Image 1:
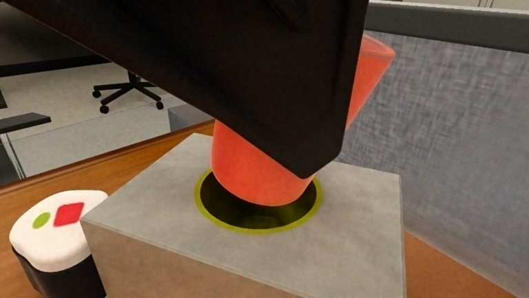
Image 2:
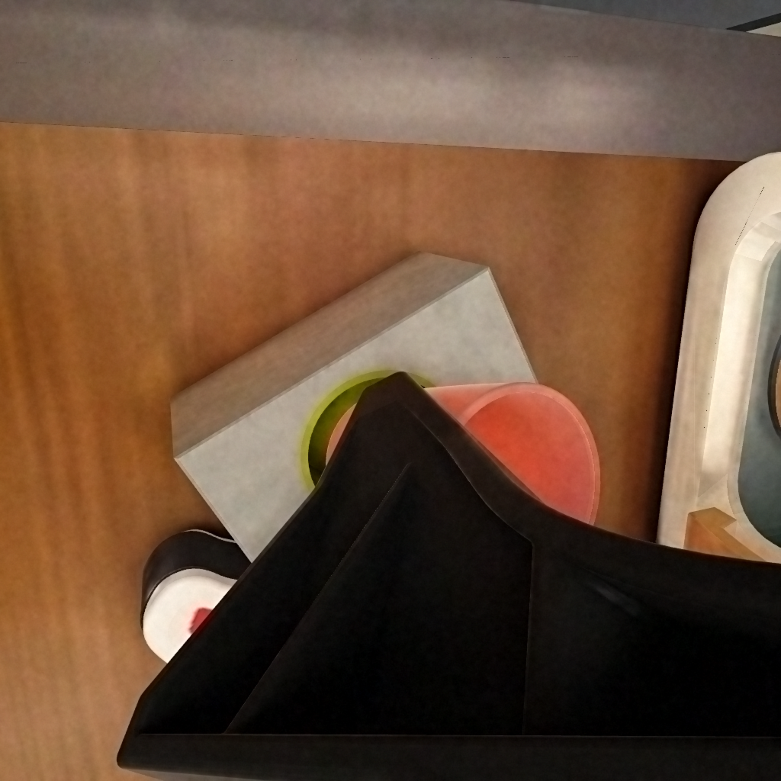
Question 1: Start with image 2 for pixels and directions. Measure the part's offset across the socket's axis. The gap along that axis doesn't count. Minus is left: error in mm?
-1.6 mm
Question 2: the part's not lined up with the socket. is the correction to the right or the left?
to the right
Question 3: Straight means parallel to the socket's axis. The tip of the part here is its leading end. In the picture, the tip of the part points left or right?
left
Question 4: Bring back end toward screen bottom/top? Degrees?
Toward screen bottom, 10°
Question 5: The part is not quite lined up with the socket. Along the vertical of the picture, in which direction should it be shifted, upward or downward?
Downward
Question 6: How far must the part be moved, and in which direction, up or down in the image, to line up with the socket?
0.6 mm down
